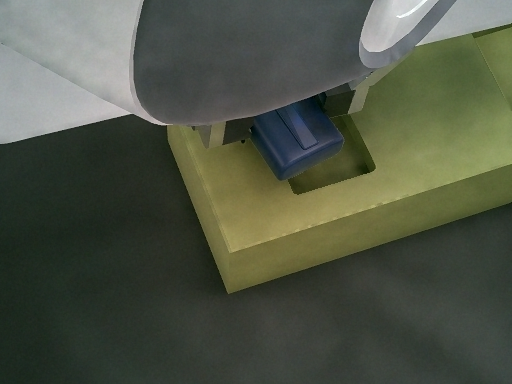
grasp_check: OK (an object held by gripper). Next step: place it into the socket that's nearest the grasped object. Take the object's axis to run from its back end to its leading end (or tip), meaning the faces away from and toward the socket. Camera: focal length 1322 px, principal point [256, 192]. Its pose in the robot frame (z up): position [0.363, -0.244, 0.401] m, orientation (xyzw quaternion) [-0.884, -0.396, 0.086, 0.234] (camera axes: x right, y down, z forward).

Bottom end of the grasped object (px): [278, 124]
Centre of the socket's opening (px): [312, 130]
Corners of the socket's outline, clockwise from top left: [249, 91], [329, 67], [377, 170], [294, 195]
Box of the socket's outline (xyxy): [249, 67, 377, 195]
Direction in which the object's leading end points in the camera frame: [-0.12, 0.46, 0.88]
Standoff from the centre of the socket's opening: 0.0056 m
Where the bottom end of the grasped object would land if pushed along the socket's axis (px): [277, 134]
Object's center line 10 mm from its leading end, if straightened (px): [280, 108]

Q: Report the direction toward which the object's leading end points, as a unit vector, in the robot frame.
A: [-0.08, -0.04, -1.00]

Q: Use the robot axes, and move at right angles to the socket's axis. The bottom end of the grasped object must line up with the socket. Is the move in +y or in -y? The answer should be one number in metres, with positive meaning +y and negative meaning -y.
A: 0.0096

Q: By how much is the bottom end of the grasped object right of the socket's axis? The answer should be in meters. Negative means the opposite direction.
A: -0.0111

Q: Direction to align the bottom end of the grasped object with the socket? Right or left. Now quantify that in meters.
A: Right, 0.0111 m

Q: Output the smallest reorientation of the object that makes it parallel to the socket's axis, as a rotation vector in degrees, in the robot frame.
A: [3, -4, 0]

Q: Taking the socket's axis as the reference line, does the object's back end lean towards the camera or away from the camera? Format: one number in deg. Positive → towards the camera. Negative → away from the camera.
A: 1.0

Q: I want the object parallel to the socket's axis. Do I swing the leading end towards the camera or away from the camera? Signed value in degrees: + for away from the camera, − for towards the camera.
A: -1.0

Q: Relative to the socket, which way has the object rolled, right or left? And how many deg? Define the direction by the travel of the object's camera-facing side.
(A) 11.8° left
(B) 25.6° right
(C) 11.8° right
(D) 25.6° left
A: C

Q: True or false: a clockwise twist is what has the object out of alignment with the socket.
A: False

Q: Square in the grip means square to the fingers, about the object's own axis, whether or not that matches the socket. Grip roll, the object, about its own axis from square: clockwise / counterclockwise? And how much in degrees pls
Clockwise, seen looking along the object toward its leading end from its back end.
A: Counterclockwise, 12.9°

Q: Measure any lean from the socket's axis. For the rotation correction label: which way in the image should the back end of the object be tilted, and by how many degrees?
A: Left, 5.0°

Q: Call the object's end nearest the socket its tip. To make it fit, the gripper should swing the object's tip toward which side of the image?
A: Right

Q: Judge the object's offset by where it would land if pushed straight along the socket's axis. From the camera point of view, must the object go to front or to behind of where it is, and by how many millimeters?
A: To behind, 3.0 mm

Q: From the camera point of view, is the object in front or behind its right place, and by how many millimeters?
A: In front, 3.0 mm

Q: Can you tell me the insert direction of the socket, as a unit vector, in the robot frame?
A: [0.00, 0.00, -1.00]
